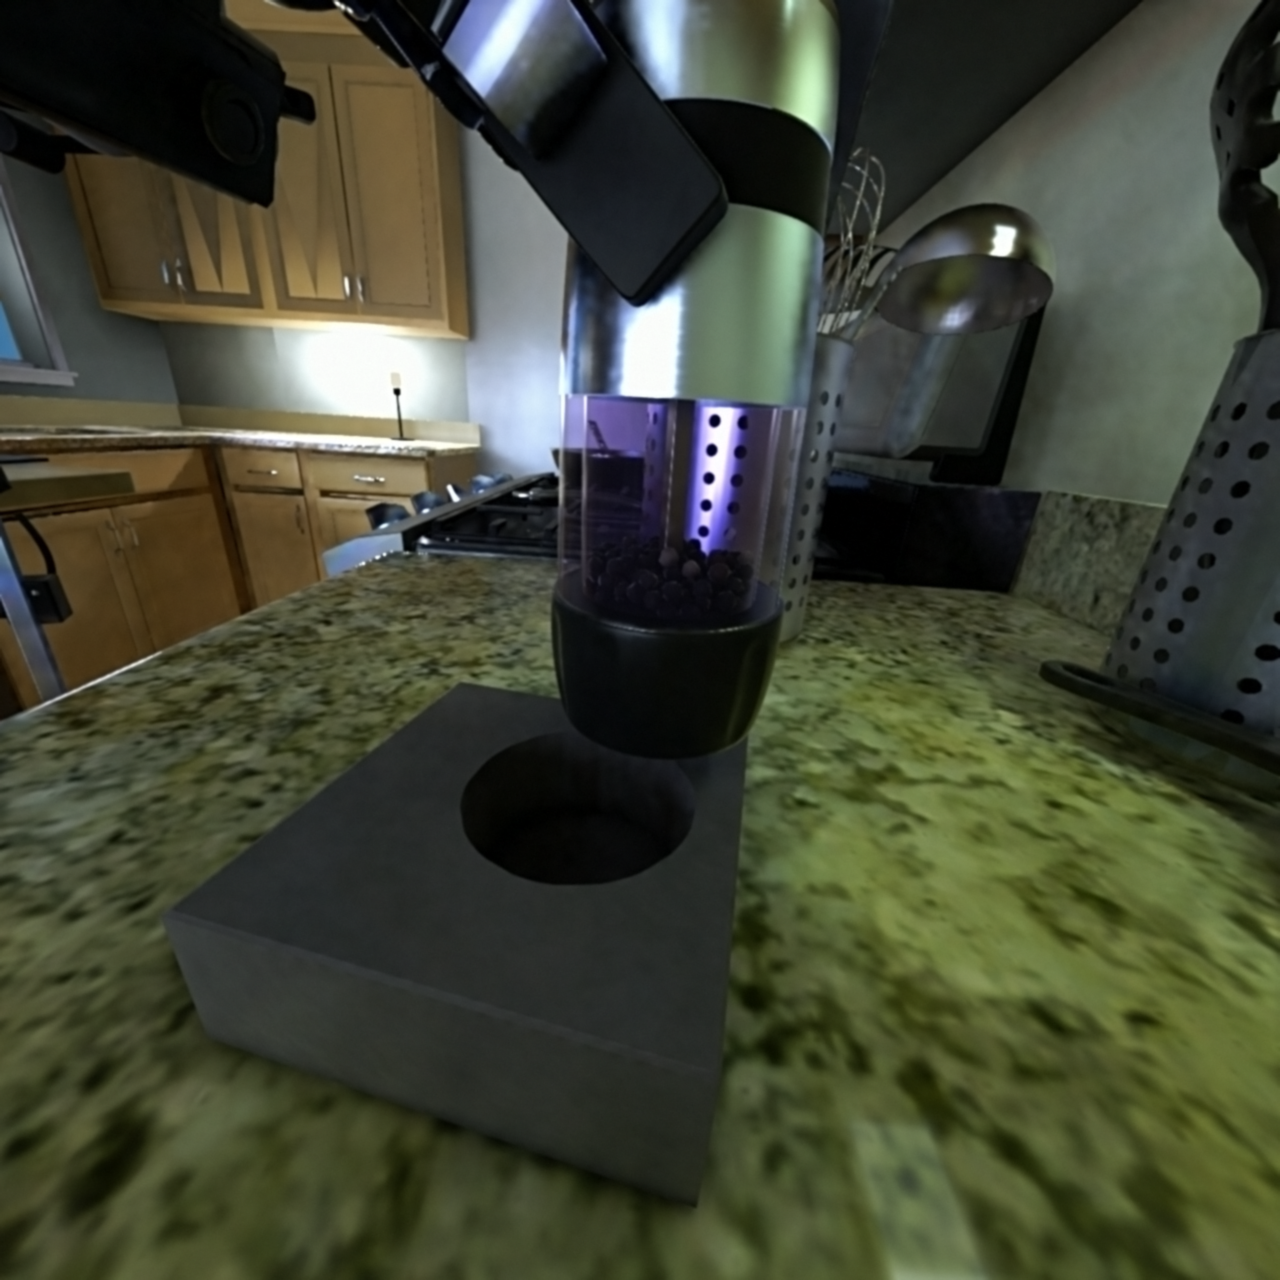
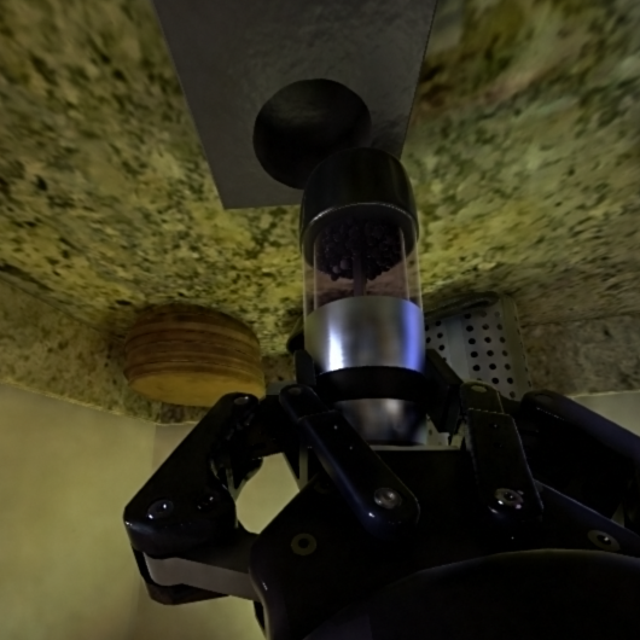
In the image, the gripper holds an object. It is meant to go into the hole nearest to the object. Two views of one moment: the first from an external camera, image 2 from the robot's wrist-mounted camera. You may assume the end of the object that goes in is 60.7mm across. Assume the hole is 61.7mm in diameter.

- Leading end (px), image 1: (658, 707)
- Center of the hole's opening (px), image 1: (581, 792)
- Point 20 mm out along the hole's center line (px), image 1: (582, 728)
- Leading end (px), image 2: (354, 190)
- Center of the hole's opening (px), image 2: (312, 143)
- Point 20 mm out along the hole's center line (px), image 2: (313, 173)
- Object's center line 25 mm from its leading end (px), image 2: (356, 228)
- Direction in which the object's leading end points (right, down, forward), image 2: [0.01, -0.96, 0.29]
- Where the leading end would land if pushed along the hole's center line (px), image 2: (353, 165)
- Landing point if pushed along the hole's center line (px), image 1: (654, 757)
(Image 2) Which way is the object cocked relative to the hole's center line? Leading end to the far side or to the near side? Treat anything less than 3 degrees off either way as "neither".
neither
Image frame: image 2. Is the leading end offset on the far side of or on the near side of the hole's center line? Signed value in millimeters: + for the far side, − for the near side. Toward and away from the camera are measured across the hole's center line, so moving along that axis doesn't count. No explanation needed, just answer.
17.2
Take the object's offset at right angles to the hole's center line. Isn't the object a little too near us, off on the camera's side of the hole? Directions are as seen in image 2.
No
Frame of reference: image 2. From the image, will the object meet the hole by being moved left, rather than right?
Yes
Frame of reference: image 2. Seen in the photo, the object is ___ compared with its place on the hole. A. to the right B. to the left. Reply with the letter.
A
